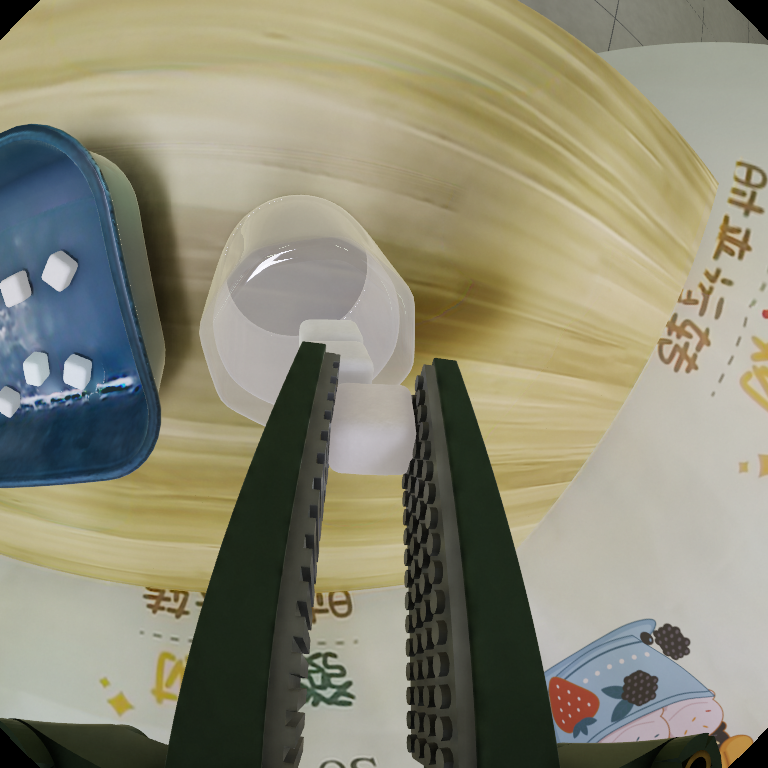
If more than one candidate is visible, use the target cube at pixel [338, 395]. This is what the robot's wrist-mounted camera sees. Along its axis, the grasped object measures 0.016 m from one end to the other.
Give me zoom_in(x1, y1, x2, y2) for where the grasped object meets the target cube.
zoom_in(260, 290, 480, 510)
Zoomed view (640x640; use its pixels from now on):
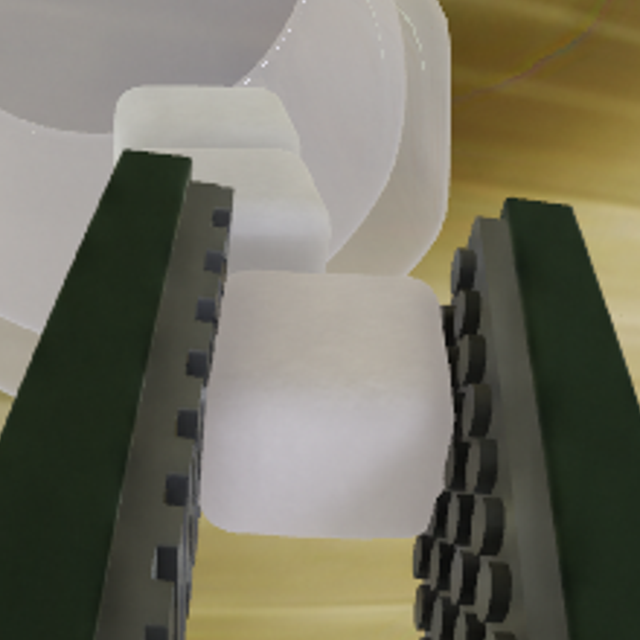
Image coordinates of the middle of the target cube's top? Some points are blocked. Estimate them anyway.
(228, 306)
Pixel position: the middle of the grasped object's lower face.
(324, 330)
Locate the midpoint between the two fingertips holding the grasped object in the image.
(327, 337)
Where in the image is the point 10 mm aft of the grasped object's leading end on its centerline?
(322, 419)
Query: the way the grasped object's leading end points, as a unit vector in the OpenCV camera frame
[-0.02, -0.55, 0.84]
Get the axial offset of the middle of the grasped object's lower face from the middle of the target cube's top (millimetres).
4.7
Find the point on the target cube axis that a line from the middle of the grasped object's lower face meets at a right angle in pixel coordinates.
(239, 342)
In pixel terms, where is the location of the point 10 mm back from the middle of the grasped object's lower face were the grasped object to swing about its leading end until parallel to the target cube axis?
(360, 417)
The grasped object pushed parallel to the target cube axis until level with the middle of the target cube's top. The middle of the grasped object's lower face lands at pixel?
(310, 295)
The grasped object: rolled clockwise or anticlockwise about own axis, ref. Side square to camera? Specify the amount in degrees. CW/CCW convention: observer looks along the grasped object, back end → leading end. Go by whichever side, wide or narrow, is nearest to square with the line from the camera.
1.4° clockwise
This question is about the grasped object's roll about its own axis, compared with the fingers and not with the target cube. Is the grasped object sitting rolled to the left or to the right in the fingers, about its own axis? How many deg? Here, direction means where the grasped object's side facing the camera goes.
5.2° left
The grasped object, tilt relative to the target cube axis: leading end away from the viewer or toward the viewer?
Away
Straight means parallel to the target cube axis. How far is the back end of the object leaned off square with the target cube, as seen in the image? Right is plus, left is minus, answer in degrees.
-14.1°
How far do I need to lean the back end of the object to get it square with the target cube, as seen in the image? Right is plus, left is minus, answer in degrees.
14.1°
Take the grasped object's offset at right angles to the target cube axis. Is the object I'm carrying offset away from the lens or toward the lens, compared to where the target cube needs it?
It's offset away from the lens.
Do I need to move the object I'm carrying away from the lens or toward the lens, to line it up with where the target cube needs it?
I need to move it toward the lens.
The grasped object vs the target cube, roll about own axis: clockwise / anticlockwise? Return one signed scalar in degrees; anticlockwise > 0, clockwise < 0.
5.4
